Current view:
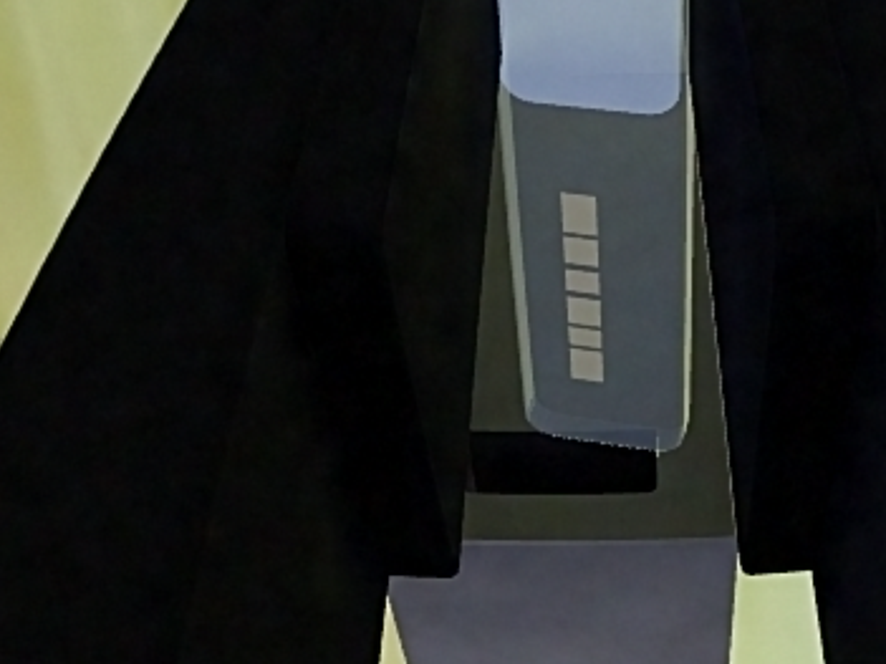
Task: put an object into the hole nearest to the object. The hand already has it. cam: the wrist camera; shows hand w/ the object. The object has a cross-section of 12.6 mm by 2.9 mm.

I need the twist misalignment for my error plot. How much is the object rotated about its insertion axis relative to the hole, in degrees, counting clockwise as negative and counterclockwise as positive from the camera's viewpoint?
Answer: -13°
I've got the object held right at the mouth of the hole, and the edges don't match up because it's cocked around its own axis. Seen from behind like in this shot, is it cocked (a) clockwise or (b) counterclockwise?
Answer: a
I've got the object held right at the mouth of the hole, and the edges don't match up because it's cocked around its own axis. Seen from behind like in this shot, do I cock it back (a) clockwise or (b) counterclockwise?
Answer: b
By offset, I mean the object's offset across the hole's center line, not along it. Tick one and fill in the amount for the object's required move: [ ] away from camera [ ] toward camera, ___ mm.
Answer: Away from camera, 7 mm
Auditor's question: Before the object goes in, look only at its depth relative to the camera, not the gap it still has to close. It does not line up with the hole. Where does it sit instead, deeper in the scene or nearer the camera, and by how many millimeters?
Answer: Nearer the camera, 7 mm
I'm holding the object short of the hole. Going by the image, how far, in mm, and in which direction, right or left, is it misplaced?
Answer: 4 mm, right
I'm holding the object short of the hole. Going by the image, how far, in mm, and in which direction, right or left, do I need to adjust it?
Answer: 4 mm, left
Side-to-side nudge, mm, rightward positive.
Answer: -4 mm
